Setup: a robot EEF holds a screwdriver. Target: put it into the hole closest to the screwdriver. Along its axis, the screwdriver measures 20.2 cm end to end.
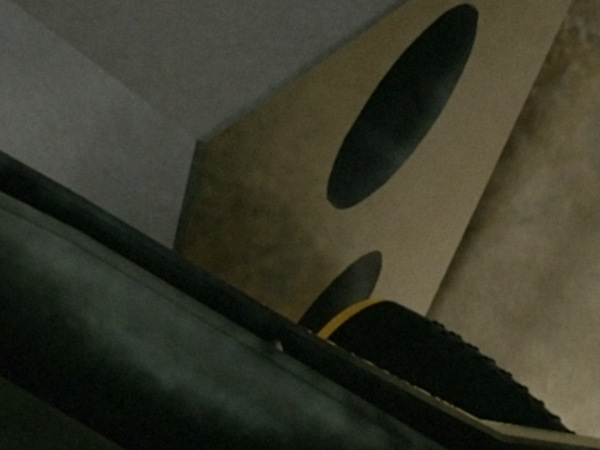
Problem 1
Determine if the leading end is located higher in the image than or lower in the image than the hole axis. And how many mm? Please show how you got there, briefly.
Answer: Leading end at (333, 339), hole at (321, 332)
Gap along the axis ≈ 2.1 mm
Pushed straight in, it lands at (323, 331)
Its miss has a component of 1.9 px toward the top of the picture
Scale that way ≈ 6.43 px/mm
Offset = 1.9 / 6.43 = 0.3 mm
Answer: higher, 0.3 mm
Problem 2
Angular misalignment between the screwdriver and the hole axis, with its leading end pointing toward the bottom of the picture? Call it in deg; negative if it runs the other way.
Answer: -6
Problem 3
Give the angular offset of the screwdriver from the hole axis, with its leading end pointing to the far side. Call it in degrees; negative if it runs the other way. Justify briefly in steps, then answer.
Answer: Leading end at (333, 339)
10 mm back along its center line: (377, 381)
If it were straight, that would be at (384, 378)
The difference has a component of 2.4 px to the near side
At about 1.19 px/mm, that's 2.4 / 1.19 = 2.0 mm
Its back end leans asin(2.0 / 10) = 12° that way, so its leading end points to the far side
Answer: 12
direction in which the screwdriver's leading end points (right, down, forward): [-0.64, -0.60, 0.48]
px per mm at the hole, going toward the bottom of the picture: 6.4
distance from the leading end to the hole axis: 0.4 mm
